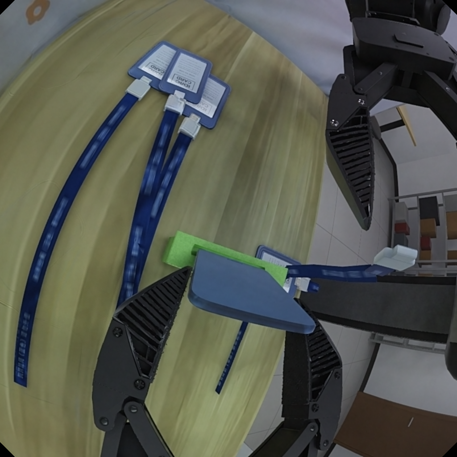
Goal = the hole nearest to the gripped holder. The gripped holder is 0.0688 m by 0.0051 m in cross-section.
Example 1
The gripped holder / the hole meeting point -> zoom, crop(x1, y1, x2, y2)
crop(140, 160, 320, 340)
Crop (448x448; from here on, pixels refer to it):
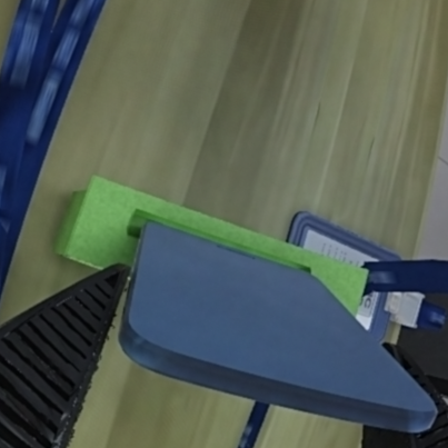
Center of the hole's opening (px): (221, 252)
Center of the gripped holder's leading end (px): (230, 253)
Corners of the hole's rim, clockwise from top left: (133, 207), (312, 268), (305, 293), (124, 233)
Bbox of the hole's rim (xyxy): [124, 207, 312, 293]
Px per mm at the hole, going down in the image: 2.6
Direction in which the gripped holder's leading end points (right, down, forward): [-0.10, -0.09, 0.99]
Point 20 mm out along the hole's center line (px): (233, 249)
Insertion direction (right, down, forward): [-0.21, 0.20, 0.96]
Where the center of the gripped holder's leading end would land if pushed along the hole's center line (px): (228, 253)
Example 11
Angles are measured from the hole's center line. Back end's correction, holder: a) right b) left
a
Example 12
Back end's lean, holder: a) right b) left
b
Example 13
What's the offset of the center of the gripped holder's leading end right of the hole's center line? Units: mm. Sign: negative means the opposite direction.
3
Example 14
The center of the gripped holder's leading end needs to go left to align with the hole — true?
Yes
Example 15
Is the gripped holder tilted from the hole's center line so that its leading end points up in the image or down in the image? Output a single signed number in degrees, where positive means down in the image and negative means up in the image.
-17
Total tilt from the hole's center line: 18°
